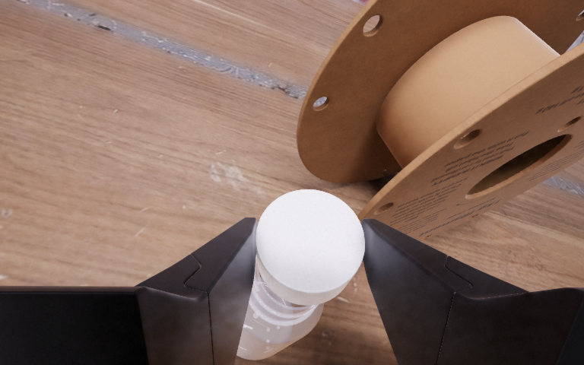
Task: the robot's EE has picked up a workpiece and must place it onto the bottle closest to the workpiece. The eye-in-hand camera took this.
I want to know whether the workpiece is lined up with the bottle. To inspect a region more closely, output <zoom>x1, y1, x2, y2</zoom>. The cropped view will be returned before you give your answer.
<zoom>170, 150, 360, 340</zoom>
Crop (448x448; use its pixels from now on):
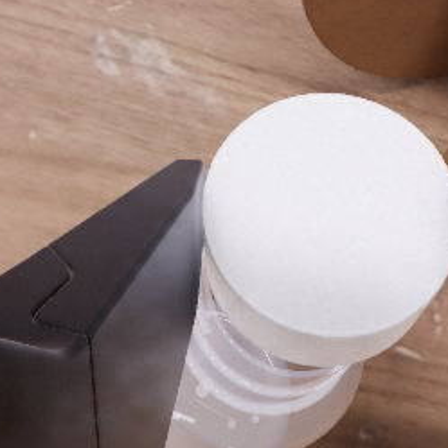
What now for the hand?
Swing the workpiece's rear end 14° to the right and 5° toward the top of the picture, pivoting on its lower end. Shift the workpiece 2.8 mm toward the bottom of the picture. Then push it straight on.
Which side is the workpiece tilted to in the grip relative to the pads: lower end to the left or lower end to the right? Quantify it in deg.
1° left
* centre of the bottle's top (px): (295, 281)
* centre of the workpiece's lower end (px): (320, 246)
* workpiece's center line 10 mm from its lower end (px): (326, 223)
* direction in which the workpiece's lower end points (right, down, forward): [-0.06, 0.52, 0.85]
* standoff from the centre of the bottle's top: 8.5 mm
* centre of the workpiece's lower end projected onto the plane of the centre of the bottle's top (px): (303, 265)
